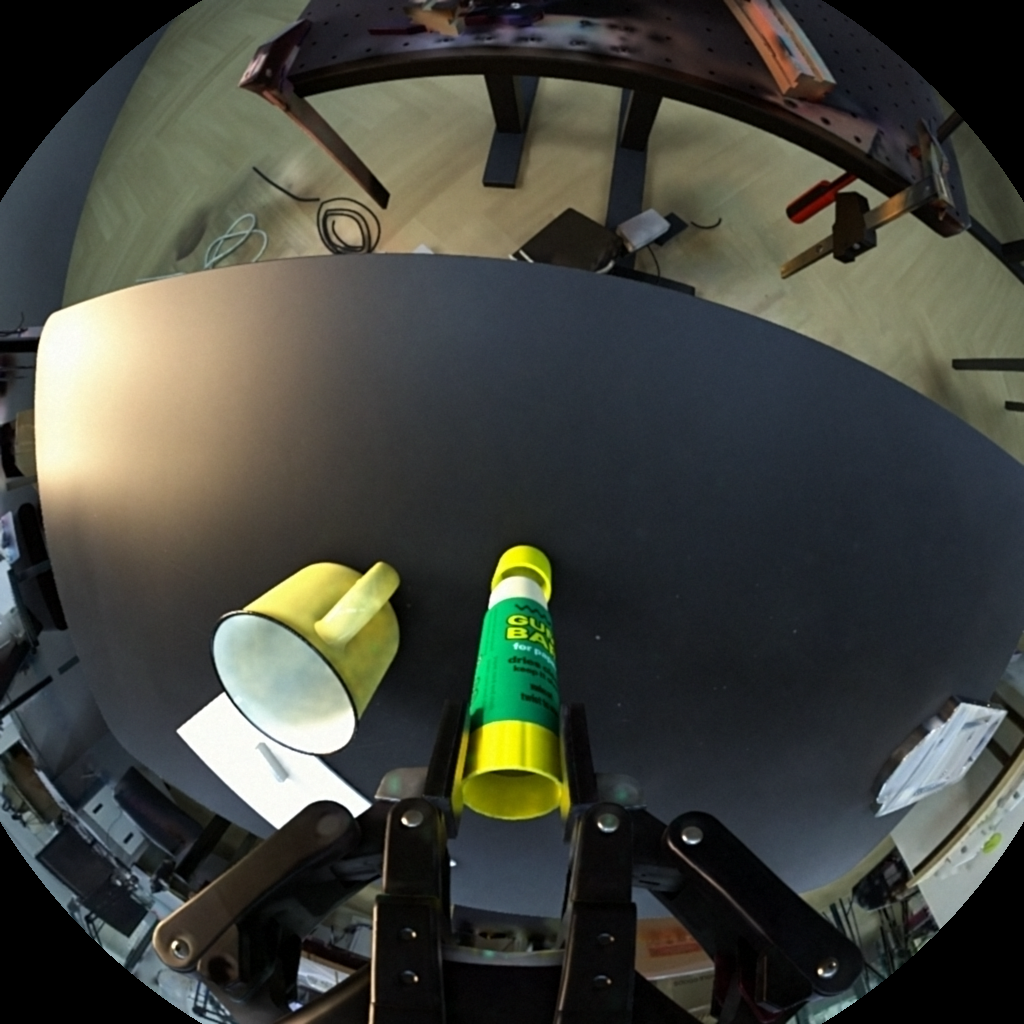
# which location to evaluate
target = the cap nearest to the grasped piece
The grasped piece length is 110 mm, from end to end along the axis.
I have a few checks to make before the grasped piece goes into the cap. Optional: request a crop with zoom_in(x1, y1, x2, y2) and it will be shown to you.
zoom_in(410, 540, 640, 770)
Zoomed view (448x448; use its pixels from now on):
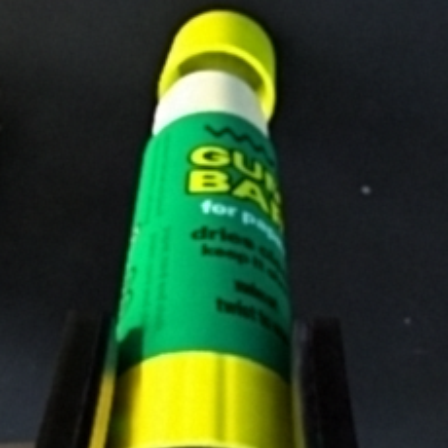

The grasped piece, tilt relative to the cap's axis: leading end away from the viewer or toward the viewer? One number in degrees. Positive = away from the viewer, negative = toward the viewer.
-4

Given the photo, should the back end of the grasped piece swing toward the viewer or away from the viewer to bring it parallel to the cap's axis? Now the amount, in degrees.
Toward, 4°
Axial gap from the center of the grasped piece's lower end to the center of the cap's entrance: 12.5 mm
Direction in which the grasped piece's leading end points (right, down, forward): [0.03, -0.32, 0.95]

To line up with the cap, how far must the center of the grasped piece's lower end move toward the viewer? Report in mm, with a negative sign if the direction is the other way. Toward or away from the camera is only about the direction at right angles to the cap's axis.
-1.5

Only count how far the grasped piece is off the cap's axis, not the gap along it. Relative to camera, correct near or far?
Far
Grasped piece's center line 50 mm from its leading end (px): (207, 240)
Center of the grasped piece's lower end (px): (211, 113)
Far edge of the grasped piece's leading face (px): (203, 153)
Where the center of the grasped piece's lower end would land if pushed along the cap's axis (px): (215, 92)
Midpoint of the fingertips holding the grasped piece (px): (203, 358)

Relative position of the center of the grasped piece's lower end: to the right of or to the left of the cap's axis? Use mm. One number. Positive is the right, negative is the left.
-0.4
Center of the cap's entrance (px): (216, 98)

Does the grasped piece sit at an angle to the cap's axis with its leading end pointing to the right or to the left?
Left
